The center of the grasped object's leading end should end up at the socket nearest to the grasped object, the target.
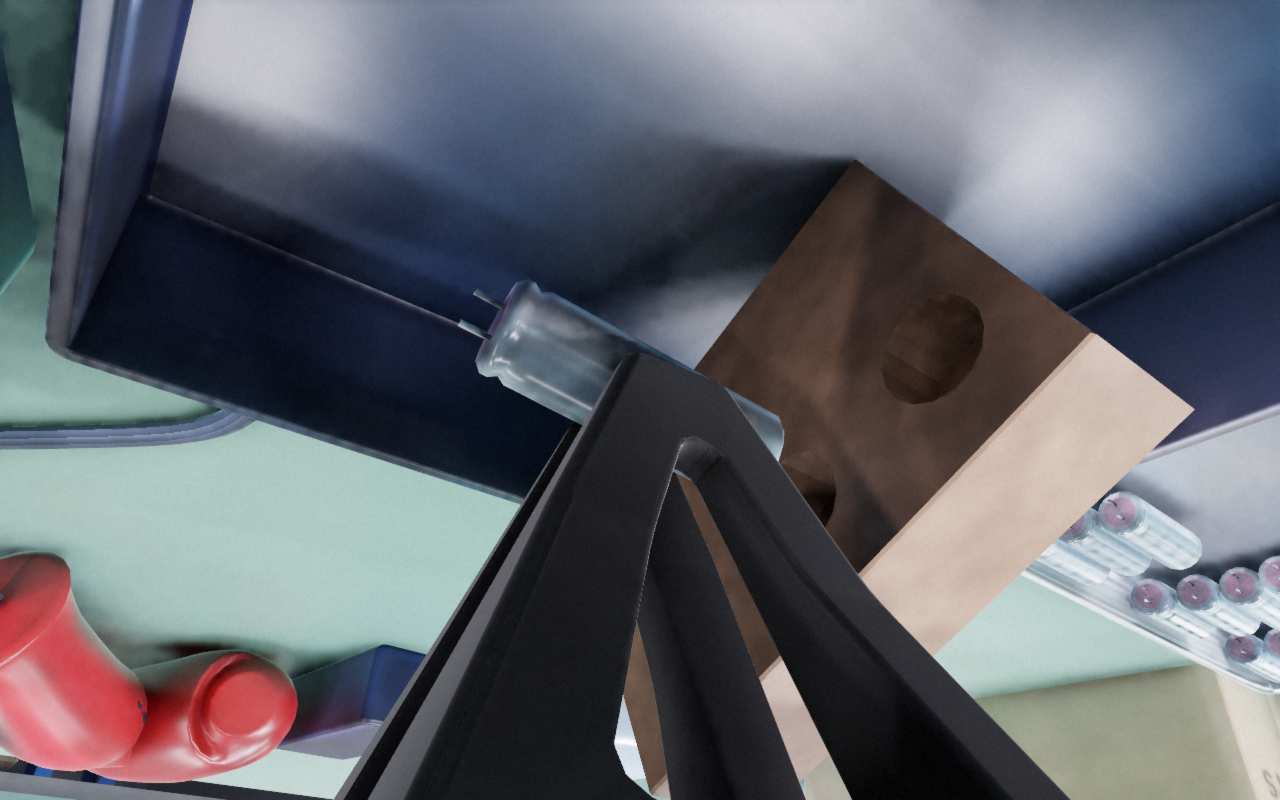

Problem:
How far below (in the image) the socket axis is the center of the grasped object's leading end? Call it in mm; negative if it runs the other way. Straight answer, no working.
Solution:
-3.6
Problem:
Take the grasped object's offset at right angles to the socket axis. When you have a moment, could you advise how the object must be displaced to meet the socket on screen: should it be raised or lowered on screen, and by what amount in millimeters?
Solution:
Lowered, 3.6 mm
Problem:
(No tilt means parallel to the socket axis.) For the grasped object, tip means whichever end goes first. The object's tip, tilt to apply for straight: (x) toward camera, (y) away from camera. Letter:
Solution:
y
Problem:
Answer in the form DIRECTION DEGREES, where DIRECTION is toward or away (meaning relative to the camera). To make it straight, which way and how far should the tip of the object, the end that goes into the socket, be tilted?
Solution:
away 14
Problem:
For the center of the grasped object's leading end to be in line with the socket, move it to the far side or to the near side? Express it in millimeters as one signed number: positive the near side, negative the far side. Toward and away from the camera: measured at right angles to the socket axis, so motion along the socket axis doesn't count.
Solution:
-8.4
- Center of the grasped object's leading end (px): (757, 460)
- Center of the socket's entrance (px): (793, 502)
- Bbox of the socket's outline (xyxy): [755, 451, 836, 555]
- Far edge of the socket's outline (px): (761, 488)
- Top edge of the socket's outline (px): (815, 452)
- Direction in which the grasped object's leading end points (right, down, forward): [0.85, 0.45, 0.26]
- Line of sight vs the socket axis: 48 degrees
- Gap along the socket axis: 16.6 mm
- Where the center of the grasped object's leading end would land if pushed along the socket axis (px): (838, 496)
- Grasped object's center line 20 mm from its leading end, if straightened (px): (644, 408)
